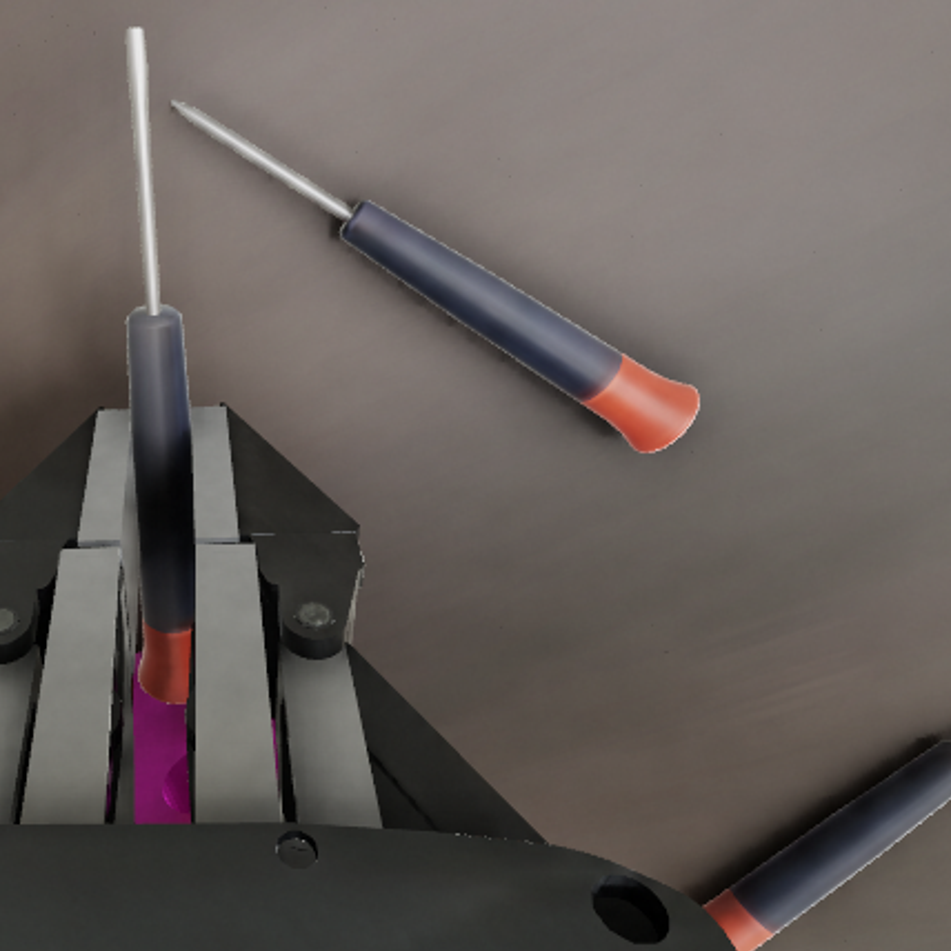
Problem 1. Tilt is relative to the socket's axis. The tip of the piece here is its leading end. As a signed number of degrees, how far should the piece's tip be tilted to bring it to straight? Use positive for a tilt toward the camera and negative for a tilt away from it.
+16°
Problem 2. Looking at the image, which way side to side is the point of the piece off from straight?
Left
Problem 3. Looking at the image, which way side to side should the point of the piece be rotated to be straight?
Right
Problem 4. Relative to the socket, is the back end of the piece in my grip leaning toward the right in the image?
Yes
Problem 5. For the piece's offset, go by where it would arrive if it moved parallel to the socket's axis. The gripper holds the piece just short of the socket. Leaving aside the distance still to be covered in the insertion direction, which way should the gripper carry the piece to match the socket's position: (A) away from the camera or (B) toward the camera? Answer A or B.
B
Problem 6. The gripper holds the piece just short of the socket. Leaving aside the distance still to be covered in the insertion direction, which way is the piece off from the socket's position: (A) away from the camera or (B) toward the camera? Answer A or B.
A
